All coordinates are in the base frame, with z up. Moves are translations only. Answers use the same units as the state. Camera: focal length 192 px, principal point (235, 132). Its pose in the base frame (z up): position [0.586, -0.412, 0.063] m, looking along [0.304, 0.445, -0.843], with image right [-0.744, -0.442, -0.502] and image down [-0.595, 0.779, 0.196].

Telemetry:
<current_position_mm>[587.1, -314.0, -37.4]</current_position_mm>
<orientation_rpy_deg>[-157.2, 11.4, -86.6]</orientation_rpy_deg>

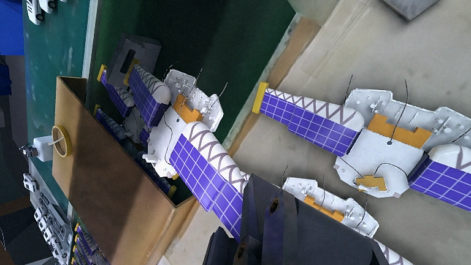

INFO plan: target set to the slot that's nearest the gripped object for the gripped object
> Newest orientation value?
[-157.2, 11.4, -86.6]
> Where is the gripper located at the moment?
[587.1, -314.0, -37.4]
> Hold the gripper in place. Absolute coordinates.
[587.1, -314.0, -37.4]
